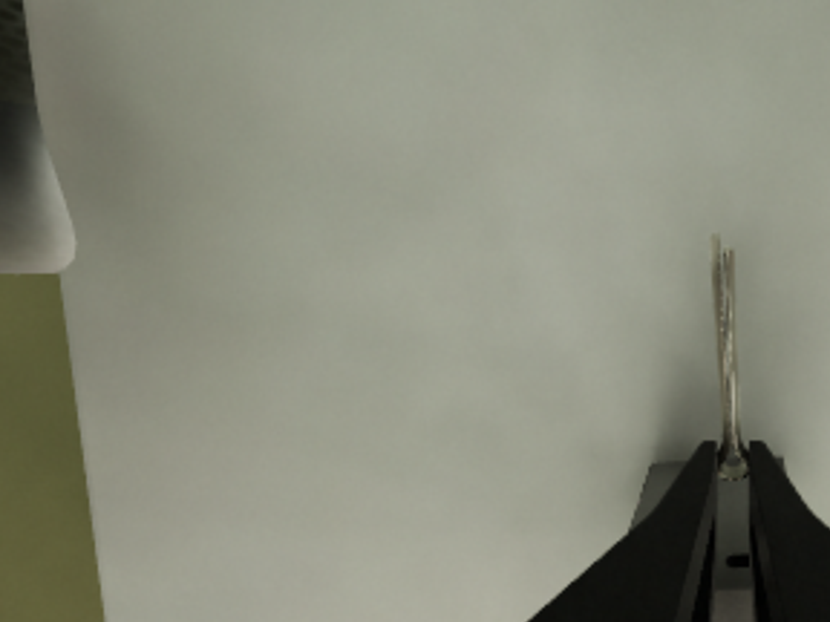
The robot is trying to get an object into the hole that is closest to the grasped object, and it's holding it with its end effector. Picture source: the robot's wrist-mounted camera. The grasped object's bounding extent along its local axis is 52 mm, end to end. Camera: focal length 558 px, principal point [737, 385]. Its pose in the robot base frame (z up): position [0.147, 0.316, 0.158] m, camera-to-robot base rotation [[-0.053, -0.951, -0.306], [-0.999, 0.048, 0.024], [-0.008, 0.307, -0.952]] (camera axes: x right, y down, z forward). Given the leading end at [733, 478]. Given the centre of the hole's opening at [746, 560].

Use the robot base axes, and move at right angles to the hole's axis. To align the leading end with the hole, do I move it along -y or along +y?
-y
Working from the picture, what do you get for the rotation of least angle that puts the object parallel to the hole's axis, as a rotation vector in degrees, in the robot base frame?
[0, 14, 1]
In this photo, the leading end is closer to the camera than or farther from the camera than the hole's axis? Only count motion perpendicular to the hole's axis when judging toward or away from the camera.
farther
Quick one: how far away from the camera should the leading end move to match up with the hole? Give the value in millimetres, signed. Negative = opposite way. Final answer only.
-2
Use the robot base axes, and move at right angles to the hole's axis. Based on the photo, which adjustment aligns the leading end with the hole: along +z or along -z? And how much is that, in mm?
+z, 2 mm
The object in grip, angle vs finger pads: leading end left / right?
right
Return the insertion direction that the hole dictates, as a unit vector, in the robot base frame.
[-1.00, 0.00, 0.00]
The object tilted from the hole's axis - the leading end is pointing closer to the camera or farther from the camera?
farther
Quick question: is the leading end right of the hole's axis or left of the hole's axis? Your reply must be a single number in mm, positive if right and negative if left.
-2
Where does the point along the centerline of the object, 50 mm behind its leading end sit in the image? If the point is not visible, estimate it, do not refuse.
[722, 249]
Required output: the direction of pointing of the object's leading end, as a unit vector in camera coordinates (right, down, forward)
[0.03, 0.85, 0.53]
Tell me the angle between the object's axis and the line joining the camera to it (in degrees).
48 deg
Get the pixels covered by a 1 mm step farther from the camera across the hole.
2.7
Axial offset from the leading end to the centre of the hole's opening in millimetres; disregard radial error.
19 mm
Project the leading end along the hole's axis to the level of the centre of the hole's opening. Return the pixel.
[738, 556]
